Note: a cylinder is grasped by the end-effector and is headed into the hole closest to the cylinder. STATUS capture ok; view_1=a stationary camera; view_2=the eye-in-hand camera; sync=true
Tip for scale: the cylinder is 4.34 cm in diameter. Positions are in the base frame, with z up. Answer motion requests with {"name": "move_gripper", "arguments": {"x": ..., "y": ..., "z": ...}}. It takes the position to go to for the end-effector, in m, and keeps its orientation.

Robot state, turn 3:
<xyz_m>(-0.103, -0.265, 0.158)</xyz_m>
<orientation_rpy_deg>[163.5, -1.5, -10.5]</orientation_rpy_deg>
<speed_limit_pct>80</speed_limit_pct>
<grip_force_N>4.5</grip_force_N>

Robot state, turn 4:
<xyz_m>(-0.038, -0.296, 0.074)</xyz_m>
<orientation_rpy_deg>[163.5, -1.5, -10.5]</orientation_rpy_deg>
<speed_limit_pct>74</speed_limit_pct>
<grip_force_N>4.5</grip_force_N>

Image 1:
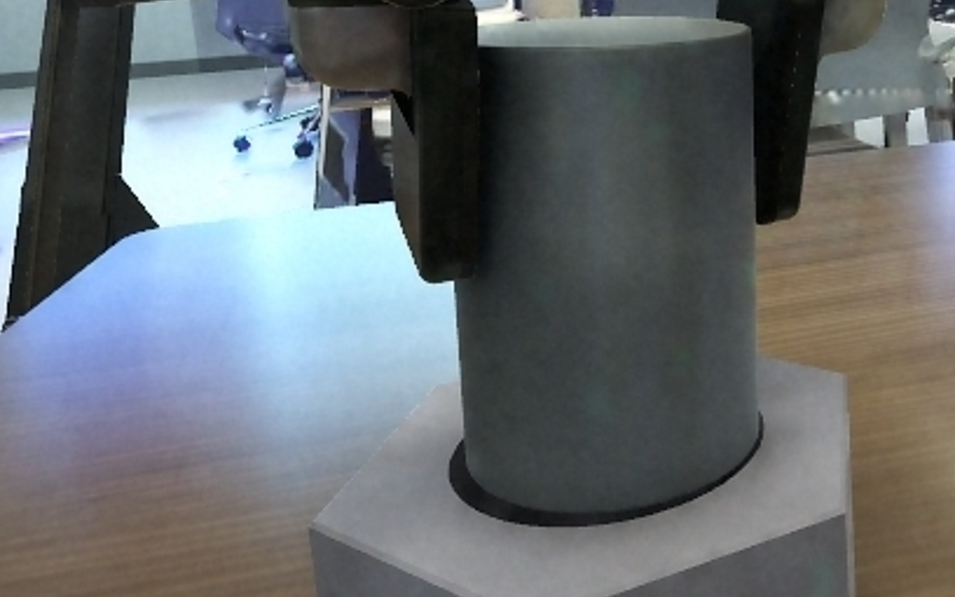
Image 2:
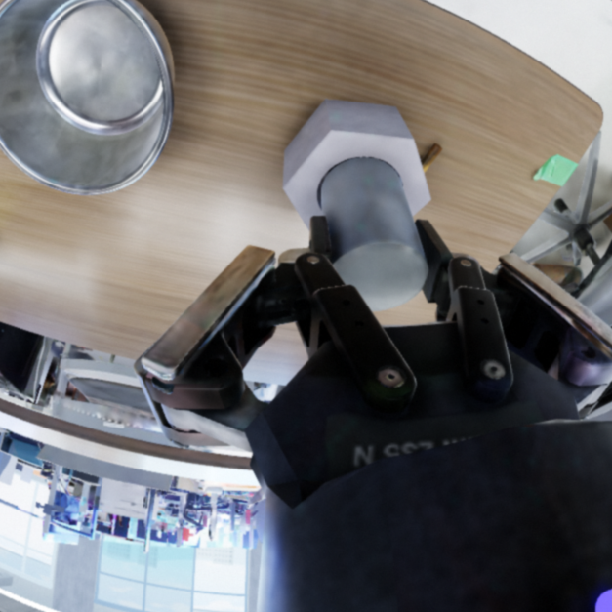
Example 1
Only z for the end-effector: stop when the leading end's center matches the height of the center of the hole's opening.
{"name": "move_gripper", "arguments": {"x": -0.038, "y": -0.296, "z": 0.072}}
